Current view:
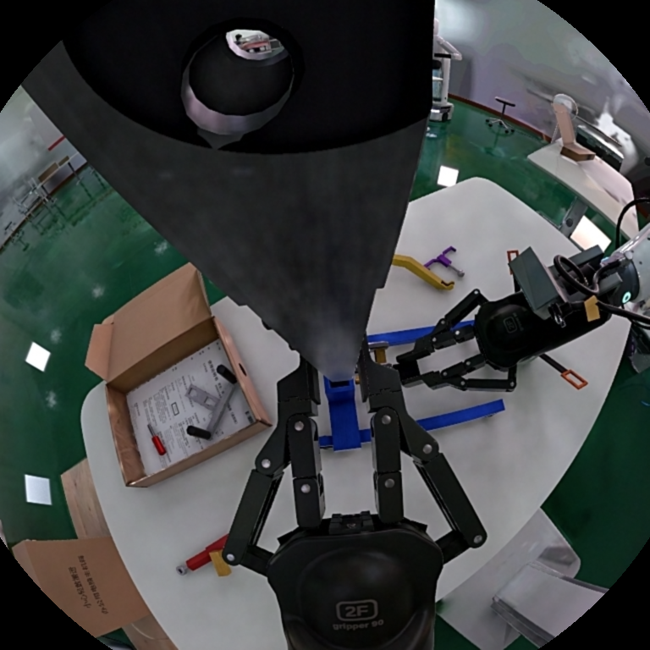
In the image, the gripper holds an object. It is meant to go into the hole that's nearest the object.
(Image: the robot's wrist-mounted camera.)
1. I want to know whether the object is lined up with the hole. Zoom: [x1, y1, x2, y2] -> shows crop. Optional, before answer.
[290, 300, 390, 400]
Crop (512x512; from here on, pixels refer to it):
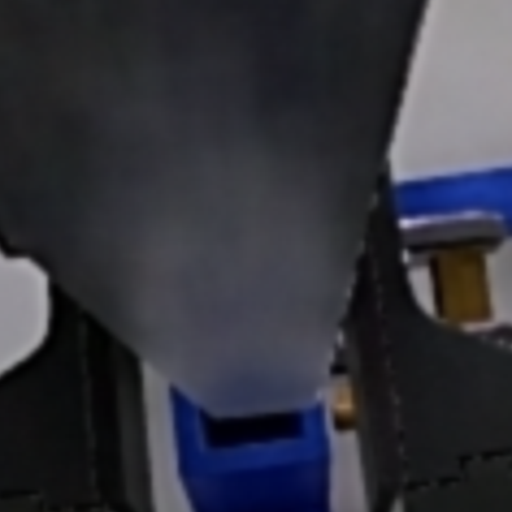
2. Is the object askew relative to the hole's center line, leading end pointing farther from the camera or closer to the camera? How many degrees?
14° farther
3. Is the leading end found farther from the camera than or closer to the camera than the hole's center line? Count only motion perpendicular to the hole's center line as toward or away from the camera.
Closer
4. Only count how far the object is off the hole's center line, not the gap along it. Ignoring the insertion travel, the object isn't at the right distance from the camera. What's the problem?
It's too close to the camera.
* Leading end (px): (259, 361)
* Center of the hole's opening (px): (246, 397)
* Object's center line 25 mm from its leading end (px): (255, 348)
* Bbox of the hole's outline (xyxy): [191, 344, 303, 450]
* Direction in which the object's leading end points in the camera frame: [0.08, 0.26, 0.96]
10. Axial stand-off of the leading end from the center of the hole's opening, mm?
Hard to tell from this far: roughly 25 to 55 mm. A closer look would settle it.
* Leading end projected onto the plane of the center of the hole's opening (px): (265, 417)
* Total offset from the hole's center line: 6 mm
